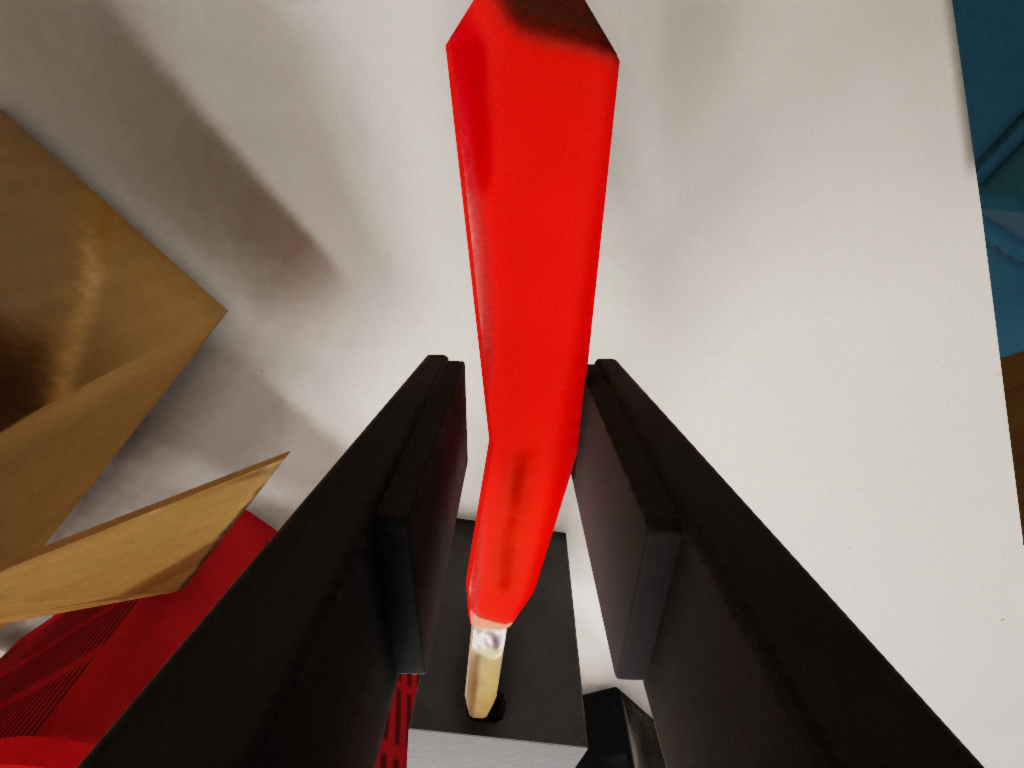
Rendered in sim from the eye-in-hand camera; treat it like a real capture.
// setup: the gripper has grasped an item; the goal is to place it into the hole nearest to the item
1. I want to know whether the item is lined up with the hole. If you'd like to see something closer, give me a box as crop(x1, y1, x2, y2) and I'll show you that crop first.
crop(390, 618, 540, 768)
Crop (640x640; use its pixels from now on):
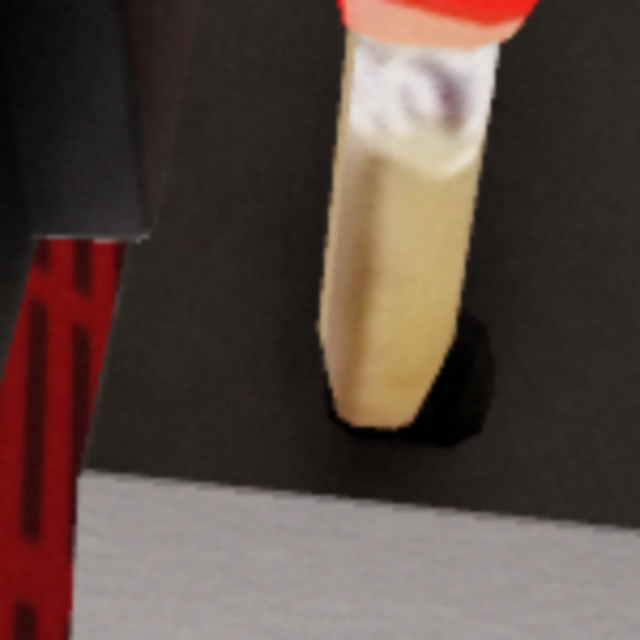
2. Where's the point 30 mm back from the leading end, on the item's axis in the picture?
(405, 116)
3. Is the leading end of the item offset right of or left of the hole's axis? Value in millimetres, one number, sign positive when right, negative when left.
-1.6
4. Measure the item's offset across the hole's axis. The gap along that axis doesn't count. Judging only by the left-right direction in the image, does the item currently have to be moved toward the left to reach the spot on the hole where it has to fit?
No
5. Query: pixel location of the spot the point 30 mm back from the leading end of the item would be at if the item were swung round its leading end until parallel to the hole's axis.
(433, 183)
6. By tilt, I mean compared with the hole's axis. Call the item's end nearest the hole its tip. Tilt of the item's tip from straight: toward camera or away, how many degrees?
Toward, 6°
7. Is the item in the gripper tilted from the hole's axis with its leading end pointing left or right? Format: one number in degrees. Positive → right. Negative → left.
5
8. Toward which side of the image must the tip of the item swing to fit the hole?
Left
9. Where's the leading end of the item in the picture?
(377, 394)
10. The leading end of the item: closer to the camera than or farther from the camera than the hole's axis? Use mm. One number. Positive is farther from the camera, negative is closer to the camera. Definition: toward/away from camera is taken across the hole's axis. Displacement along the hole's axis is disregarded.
-2.4
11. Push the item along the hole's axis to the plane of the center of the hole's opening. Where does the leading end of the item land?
(376, 401)
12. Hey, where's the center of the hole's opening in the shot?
(409, 369)
